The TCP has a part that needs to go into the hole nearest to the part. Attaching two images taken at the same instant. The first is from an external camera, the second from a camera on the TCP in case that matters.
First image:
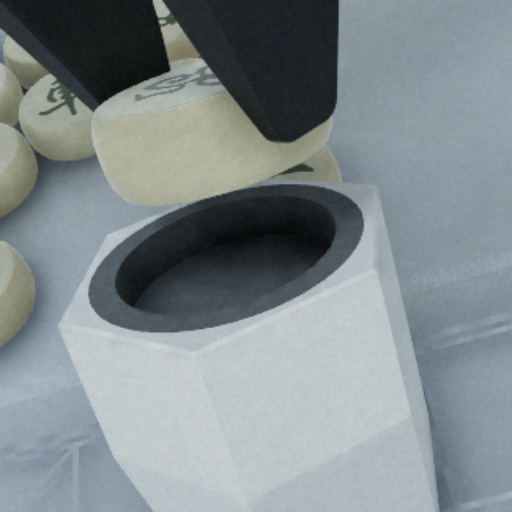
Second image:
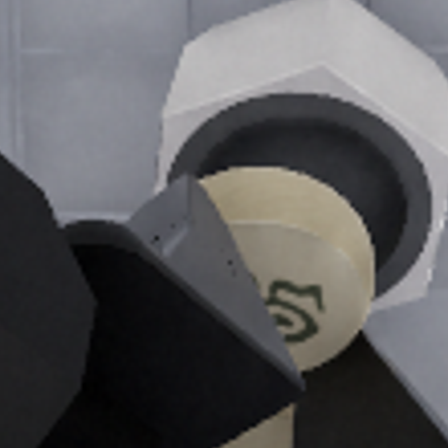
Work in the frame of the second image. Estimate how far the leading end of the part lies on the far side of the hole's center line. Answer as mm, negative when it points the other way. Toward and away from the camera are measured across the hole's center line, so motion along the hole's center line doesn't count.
-2.3

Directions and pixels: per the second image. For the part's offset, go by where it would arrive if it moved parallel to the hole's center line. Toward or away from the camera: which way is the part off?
Toward the camera

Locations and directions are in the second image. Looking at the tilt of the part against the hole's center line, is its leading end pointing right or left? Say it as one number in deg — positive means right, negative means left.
-2

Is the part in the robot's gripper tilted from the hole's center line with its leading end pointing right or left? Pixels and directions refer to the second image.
Left

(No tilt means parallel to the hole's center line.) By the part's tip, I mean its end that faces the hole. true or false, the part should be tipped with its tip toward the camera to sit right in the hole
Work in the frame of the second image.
false

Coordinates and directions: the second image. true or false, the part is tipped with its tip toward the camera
true
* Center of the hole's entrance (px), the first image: [224, 249]
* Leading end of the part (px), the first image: [225, 161]
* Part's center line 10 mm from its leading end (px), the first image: [206, 100]
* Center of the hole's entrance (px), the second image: [297, 211]
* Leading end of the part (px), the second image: [262, 248]
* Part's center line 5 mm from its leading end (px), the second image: [260, 268]
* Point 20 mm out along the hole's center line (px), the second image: [289, 276]
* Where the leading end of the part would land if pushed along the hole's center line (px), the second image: [270, 196]
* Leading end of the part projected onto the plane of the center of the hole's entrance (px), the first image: [252, 250]
